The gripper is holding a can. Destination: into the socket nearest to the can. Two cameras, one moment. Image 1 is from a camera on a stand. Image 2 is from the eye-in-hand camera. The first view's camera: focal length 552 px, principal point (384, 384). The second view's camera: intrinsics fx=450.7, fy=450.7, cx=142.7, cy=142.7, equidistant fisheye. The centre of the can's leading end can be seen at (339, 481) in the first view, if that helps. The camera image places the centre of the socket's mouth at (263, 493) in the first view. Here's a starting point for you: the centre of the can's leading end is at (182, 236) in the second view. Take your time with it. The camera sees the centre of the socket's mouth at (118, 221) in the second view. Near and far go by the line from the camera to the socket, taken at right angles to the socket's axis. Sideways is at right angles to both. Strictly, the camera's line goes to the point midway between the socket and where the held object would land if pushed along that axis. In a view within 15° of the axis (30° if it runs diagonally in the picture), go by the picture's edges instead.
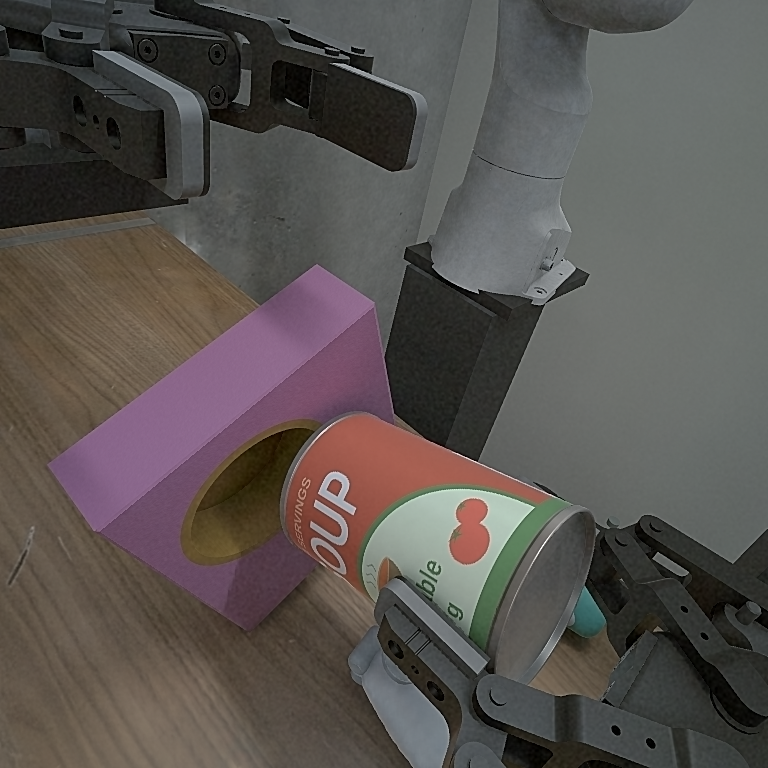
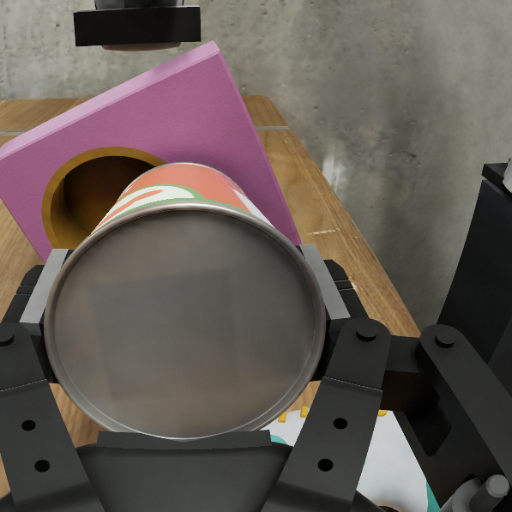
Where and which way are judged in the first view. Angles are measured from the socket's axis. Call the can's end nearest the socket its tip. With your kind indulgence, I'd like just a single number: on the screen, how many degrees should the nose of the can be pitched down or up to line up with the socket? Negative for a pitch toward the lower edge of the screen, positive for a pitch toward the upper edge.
+9°
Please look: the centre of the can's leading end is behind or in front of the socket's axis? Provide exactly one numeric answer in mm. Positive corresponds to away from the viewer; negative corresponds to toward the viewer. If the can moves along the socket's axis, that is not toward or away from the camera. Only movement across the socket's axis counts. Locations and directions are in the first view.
16
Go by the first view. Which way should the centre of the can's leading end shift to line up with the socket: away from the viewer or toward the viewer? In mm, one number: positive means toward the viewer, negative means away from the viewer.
16
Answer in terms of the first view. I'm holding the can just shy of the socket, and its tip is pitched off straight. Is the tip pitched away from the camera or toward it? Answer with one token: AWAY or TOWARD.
AWAY
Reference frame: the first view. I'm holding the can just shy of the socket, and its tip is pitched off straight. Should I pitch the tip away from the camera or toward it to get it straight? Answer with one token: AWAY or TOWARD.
TOWARD
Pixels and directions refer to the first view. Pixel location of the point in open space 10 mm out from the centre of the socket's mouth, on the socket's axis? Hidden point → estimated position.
(278, 509)
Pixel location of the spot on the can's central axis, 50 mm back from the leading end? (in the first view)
(428, 532)
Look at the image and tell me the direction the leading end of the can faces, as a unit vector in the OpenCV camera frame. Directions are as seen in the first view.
[-0.73, -0.28, 0.62]
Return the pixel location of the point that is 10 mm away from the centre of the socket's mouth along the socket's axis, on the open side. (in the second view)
(116, 232)
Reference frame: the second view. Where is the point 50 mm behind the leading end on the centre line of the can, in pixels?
(183, 272)
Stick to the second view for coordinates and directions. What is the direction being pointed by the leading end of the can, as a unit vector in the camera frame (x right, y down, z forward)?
[0.08, -0.04, 1.00]
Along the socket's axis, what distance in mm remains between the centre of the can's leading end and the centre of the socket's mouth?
14 mm
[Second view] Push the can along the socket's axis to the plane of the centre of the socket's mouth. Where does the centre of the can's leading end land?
(182, 220)
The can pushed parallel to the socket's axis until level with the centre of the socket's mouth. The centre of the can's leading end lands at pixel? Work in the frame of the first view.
(318, 462)
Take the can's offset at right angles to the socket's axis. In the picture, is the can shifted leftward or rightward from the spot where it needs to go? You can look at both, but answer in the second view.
It's shifted rightward.
